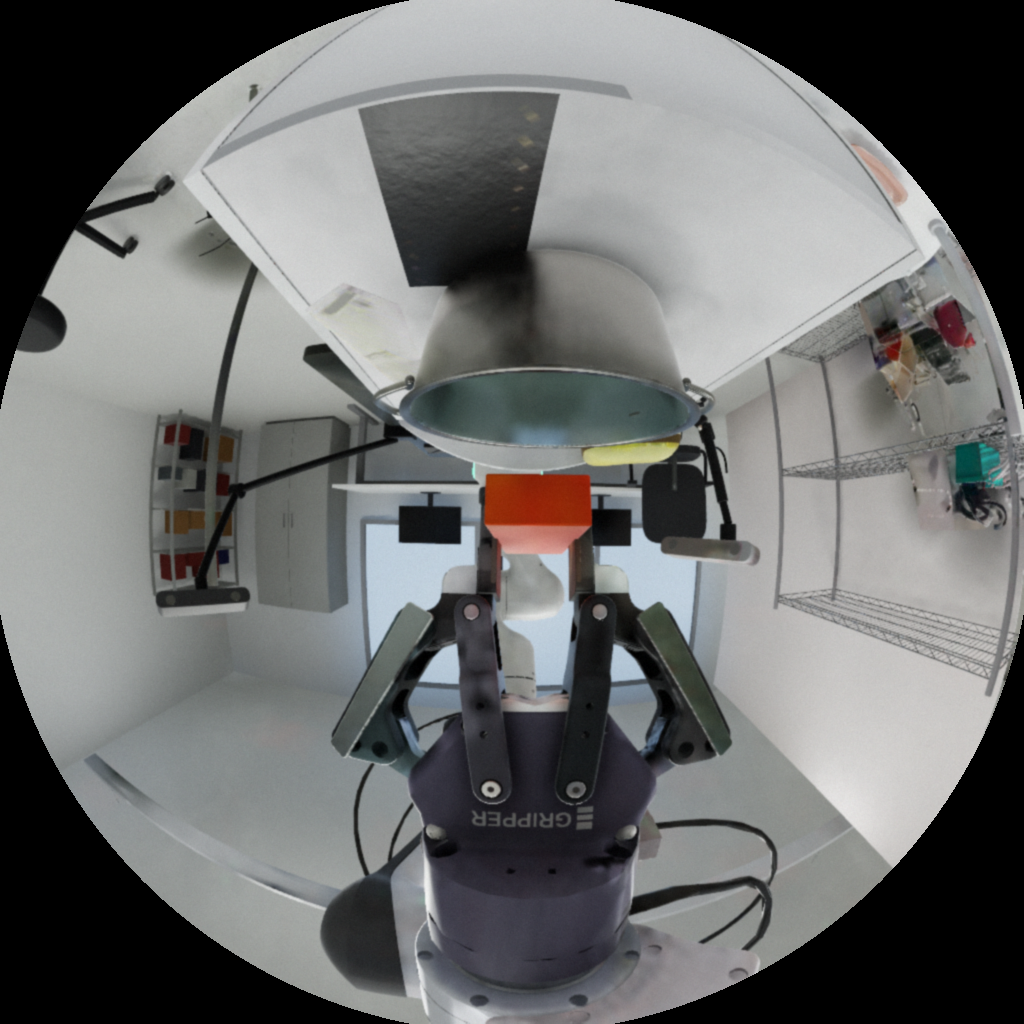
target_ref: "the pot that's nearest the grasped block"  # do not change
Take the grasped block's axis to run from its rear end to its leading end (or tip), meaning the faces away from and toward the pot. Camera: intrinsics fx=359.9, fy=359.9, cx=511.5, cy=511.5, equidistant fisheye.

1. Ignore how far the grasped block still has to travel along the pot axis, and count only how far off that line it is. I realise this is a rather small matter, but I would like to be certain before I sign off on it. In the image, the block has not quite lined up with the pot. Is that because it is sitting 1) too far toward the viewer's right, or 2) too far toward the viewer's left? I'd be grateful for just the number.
2
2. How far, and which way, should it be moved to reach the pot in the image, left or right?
5.5 mm right
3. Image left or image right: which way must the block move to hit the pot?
Image right
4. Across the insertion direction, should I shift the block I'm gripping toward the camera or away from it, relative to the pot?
I should shift it away from the camera.
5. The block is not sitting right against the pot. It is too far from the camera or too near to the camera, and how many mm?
Too near to the camera, by 7.0 mm.
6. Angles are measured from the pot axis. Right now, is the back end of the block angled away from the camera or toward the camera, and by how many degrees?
Toward the camera, 11 degrees
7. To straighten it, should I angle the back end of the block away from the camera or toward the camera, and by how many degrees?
Away from the camera, 11 degrees
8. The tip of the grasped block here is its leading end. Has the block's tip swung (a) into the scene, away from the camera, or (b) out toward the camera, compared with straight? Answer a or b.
a
